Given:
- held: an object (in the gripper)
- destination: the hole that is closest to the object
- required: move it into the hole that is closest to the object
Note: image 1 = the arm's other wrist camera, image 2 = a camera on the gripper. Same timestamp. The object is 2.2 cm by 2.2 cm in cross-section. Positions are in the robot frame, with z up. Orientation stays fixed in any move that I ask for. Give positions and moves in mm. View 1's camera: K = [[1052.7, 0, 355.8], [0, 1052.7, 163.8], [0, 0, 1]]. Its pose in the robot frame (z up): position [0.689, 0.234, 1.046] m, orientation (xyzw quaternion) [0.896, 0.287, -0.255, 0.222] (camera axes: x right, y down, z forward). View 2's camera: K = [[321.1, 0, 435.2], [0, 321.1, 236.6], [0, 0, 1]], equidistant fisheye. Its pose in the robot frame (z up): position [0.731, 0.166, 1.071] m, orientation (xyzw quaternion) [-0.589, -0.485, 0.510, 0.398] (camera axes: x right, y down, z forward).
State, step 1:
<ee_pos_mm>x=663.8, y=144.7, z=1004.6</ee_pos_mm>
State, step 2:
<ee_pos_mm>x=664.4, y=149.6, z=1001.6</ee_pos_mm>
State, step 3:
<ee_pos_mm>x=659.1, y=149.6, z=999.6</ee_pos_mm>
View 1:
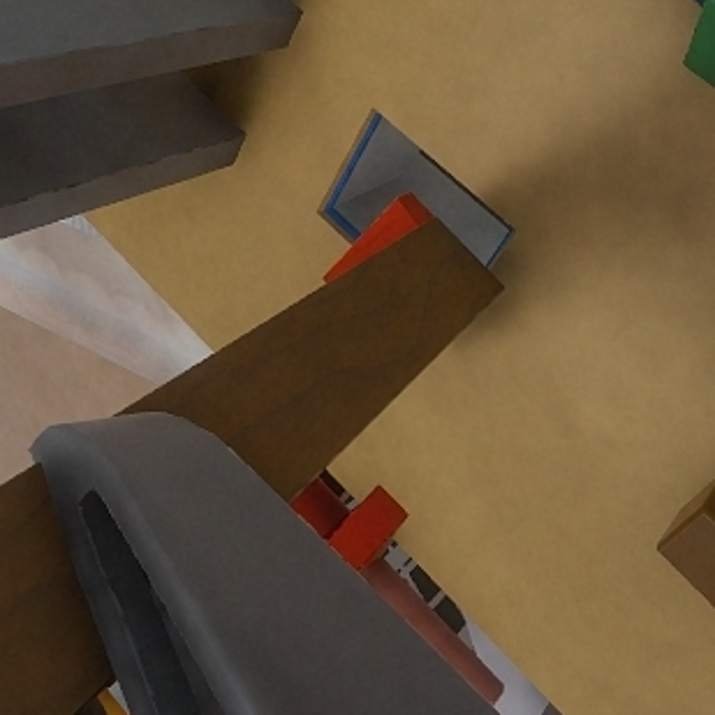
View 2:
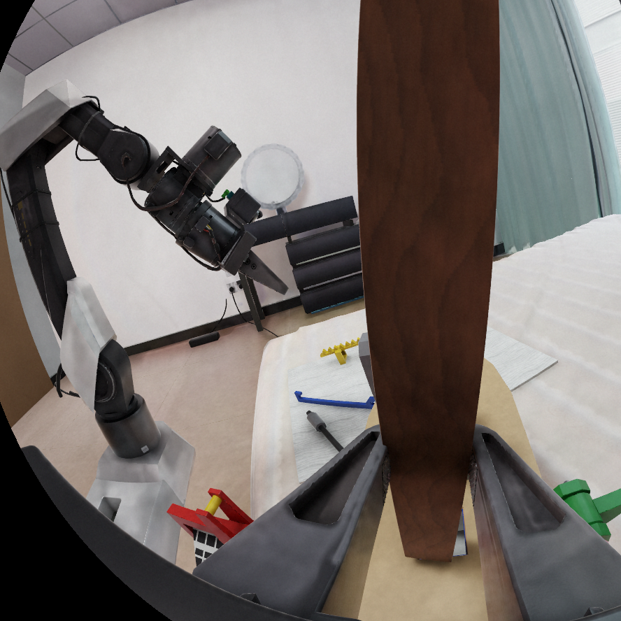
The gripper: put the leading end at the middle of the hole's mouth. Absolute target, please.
x=651.4, y=154.2, z=995.3

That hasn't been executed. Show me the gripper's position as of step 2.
x=664.4, y=149.6, z=1001.6

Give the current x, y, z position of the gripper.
x=659.1, y=149.6, z=999.6

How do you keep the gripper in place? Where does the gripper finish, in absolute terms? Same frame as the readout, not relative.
x=659.1, y=149.6, z=999.6
